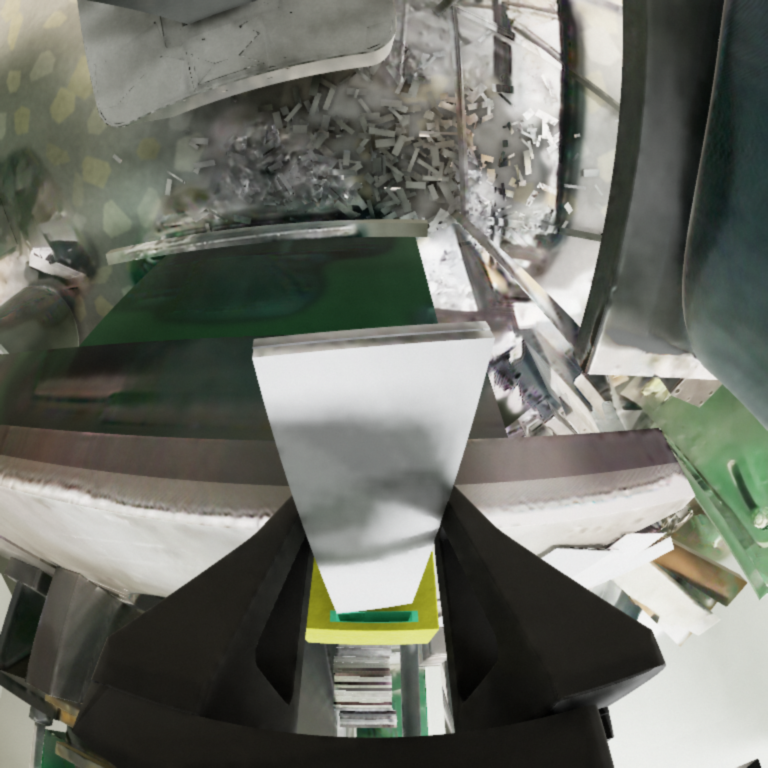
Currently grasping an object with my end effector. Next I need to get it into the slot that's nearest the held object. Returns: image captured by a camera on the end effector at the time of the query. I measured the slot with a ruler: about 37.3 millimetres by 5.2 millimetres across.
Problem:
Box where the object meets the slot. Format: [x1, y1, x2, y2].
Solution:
[200, 420, 430, 650]
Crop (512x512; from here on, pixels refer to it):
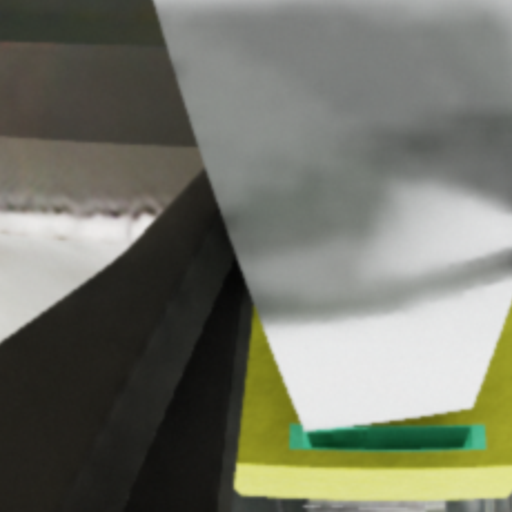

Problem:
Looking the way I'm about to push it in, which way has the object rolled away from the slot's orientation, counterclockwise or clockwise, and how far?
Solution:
Counterclockwise, 8.7°.

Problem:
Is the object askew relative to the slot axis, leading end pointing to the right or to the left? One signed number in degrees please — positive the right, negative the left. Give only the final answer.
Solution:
-0.2

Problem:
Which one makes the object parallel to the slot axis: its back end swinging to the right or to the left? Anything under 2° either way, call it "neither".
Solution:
neither

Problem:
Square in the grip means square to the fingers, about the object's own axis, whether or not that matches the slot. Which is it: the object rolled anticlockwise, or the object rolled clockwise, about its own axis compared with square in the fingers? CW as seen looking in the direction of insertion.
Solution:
Anticlockwise

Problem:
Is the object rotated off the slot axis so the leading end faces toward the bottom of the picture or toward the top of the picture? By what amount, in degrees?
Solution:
Up, 1.4°

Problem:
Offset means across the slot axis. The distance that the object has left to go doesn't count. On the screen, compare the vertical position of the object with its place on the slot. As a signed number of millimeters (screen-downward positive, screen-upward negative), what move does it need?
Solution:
+4 mm

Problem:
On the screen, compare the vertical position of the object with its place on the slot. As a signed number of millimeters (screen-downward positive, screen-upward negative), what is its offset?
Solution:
-4 mm

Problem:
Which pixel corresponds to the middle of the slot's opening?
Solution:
[387, 438]

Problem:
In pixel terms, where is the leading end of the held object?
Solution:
[387, 412]

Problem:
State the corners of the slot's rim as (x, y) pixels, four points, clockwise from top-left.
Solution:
[303, 426], [471, 426], [472, 448], [302, 447]

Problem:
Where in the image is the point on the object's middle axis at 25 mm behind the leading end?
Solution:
[387, 382]

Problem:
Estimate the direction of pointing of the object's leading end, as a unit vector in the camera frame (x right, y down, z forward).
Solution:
[-0.02, 0.73, 0.68]

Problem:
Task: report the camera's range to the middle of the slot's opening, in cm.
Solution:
19.8 cm

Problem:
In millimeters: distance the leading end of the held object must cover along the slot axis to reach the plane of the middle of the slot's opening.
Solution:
Hard to tell when looking along the axis: probably 3 to 24 mm. A side view would settle it.

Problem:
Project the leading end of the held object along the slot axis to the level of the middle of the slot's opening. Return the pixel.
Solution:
[387, 422]

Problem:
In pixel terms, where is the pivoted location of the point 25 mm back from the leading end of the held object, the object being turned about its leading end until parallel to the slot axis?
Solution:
[386, 379]
